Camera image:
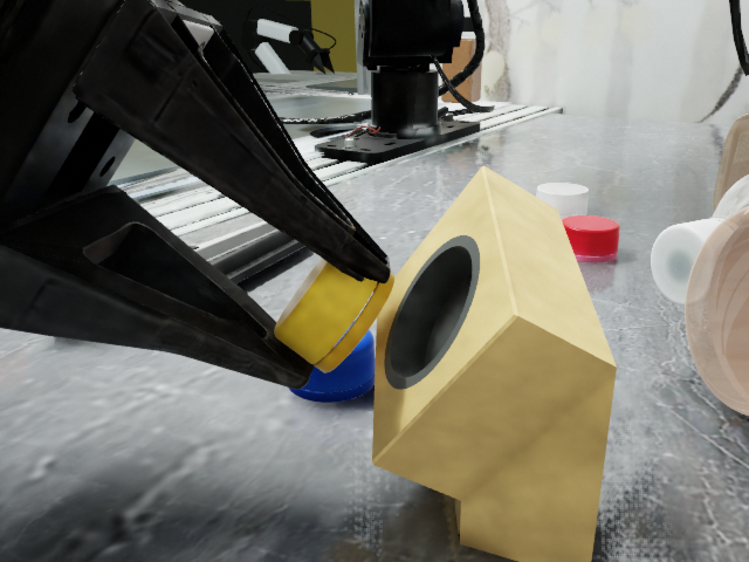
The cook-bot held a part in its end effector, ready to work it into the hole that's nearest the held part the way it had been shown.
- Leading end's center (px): (359, 323)
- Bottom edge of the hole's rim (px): (397, 375)
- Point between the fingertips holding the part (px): (344, 313)
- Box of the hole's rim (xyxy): [390, 246, 472, 377]
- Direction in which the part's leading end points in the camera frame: [0.80, 0.58, 0.16]
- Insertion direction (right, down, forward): [0.85, 0.43, 0.30]
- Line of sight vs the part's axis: 80 deg
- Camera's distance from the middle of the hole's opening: 15.6 cm
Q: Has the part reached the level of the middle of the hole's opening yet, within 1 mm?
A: No
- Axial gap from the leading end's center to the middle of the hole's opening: 8.0 mm
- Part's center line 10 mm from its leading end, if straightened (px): (324, 307)
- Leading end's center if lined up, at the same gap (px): (399, 296)
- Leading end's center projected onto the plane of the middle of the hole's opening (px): (385, 336)
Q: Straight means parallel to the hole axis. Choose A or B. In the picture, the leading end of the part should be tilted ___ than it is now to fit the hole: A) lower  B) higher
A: B
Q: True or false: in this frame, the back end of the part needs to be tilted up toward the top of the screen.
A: False
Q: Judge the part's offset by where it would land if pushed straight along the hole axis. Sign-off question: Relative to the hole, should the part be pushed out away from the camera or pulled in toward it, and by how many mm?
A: In toward the camera, 18.5 mm
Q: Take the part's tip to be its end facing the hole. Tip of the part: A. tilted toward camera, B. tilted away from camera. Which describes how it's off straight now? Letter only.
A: A
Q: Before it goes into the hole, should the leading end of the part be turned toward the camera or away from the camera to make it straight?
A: away
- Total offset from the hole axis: 21.1 mm
